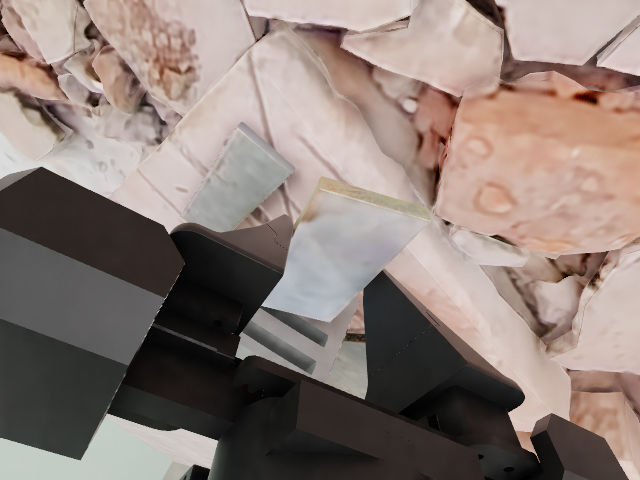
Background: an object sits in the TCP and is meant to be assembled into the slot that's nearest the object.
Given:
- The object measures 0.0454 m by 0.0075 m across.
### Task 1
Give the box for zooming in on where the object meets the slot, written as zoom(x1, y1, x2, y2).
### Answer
zoom(160, 120, 430, 390)
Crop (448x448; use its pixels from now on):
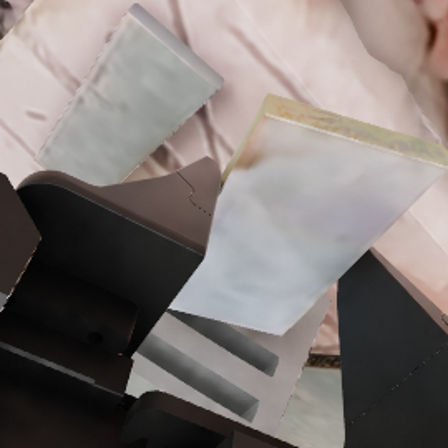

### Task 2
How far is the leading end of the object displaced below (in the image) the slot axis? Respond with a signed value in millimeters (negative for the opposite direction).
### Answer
-2.2

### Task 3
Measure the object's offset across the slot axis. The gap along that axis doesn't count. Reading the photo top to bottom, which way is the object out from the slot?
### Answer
Toward the top

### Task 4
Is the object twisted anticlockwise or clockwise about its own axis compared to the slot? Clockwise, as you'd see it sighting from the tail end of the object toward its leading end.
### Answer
Anticlockwise

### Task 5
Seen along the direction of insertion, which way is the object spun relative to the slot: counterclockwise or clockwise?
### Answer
It's spun counterclockwise.

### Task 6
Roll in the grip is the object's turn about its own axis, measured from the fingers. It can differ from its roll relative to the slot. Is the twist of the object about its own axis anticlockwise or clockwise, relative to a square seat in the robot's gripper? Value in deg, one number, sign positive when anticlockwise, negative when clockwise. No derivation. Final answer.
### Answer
7.8

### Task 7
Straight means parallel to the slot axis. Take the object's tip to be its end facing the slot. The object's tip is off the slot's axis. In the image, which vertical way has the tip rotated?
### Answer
Up

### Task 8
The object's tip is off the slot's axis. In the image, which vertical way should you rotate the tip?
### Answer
Down

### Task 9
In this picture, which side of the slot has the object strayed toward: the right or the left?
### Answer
It has strayed toward the left.
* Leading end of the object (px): x=221, y=312
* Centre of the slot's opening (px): x=221, y=333
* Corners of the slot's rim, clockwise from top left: x=171, y=289, x=281, y=358, x=271, y=378, x=159, y=308
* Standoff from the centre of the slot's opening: 11.9 mm
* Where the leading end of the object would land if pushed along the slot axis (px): x=210, y=326
